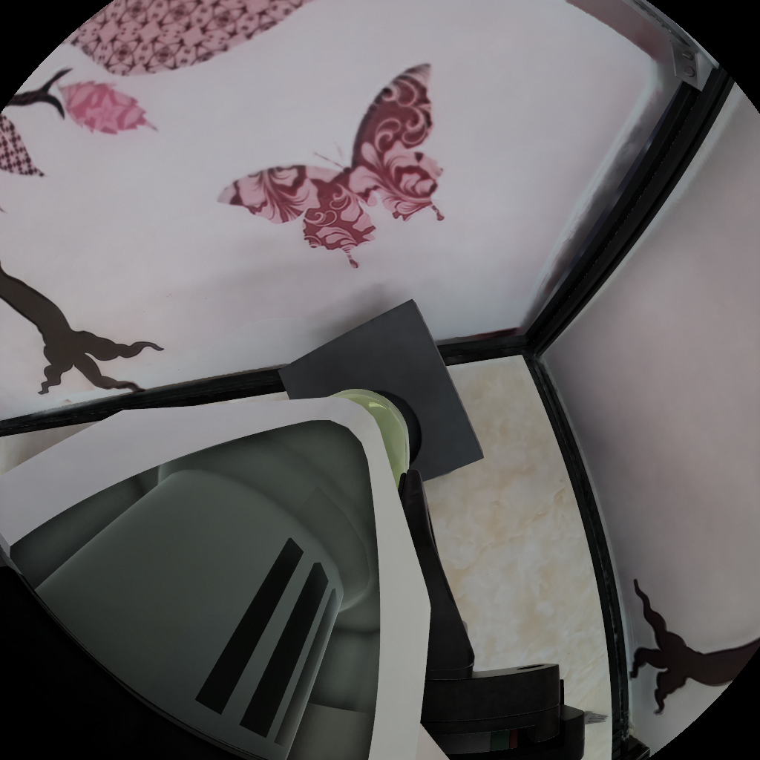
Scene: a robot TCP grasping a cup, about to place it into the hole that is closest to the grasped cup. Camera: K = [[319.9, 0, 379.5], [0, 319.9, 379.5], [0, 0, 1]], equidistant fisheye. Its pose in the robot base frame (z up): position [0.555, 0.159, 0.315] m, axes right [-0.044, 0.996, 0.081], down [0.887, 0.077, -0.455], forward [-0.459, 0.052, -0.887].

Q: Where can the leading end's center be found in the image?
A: (361, 433)
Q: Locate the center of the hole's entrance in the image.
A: (376, 435)
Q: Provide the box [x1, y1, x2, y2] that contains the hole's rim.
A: [333, 390, 421, 477]
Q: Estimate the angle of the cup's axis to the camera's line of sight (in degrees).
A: 30.2
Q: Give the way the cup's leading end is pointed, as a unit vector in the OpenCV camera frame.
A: [0.22, -0.27, 0.94]
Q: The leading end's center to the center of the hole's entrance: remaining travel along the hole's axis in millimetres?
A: 27 mm
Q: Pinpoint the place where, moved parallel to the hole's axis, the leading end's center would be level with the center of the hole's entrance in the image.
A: (372, 425)
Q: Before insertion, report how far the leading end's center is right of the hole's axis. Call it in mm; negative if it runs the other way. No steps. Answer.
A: -2
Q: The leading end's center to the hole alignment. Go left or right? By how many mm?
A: 2 mm right
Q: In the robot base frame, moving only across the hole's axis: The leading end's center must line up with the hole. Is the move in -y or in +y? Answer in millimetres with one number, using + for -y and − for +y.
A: -3
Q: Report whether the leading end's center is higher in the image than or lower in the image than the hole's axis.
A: Higher
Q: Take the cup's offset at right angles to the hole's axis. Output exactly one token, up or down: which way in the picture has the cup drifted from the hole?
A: up
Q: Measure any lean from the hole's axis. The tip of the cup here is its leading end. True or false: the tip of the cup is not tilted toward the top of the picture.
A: False
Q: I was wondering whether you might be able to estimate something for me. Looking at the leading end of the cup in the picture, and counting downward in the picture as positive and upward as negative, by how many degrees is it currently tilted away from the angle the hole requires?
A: -11.7°
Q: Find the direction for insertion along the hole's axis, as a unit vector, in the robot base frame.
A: [-0.52, 0.30, -0.80]
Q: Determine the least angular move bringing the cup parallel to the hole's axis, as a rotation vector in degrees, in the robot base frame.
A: [0, -11, -4]
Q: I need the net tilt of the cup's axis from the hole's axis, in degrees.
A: 11.9
